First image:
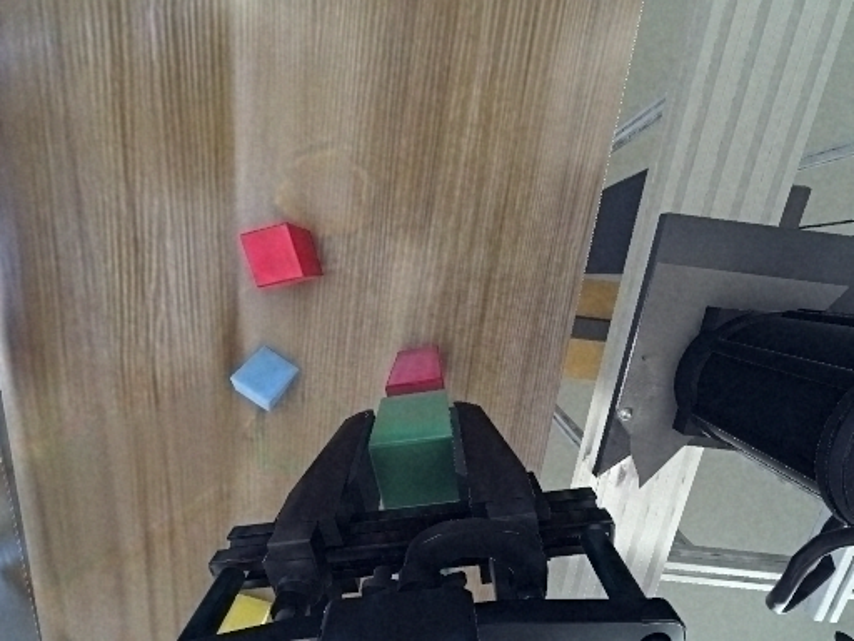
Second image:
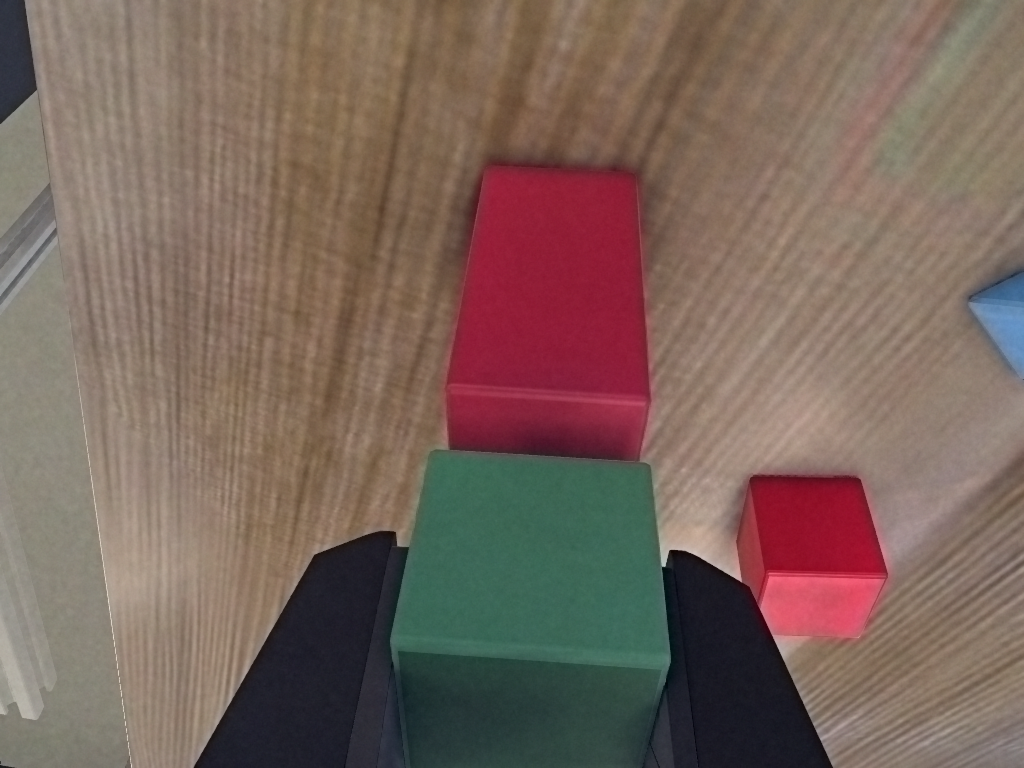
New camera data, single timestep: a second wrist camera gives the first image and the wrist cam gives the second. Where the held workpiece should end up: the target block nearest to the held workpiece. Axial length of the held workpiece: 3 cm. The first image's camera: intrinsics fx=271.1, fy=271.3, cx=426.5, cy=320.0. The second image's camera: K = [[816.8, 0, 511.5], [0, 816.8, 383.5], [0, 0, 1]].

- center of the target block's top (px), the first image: (418, 410)
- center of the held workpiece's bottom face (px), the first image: (418, 420)
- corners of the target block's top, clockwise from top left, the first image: (384, 386), (443, 378), (451, 432), (394, 440)
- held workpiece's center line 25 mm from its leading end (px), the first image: (416, 464)
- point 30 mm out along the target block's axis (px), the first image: (415, 449)
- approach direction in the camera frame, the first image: [0.00, -0.18, 0.98]
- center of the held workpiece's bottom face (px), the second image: (535, 526)
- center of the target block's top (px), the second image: (543, 462)
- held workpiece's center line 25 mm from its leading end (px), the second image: (526, 688)
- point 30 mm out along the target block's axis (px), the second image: (532, 648)
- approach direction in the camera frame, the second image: [0.07, -0.71, 0.70]
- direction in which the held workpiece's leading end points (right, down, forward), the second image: [0.06, -0.62, 0.78]
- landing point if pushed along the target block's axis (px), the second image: (539, 465)
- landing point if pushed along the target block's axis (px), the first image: (419, 408)
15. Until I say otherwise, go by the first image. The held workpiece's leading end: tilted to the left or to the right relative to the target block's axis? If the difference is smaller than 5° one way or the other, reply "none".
none
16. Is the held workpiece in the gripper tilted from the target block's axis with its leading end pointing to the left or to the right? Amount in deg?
left, 1°
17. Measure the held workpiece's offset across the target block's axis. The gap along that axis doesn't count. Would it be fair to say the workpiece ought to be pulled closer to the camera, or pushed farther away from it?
pushed
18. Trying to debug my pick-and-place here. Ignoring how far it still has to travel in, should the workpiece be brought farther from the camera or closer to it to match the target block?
Farther
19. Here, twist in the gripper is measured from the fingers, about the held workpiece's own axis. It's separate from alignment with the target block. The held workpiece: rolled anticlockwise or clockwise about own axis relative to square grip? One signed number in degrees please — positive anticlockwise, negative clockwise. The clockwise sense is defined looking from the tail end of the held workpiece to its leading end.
1
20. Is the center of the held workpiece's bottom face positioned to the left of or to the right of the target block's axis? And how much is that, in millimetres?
right, 0.4 mm
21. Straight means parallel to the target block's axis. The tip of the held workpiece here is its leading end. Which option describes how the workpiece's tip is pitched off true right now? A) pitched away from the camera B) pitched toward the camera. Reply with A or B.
B
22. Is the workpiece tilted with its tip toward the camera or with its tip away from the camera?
It's tilted 6° with its tip toward the camera.
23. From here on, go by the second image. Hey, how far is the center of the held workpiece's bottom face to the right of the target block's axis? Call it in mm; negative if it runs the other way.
-0.6
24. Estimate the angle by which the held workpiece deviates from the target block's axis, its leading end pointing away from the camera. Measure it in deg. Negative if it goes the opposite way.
6
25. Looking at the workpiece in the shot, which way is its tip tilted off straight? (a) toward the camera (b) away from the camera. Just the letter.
b
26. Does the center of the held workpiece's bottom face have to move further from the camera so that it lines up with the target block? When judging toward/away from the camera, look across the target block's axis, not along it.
no
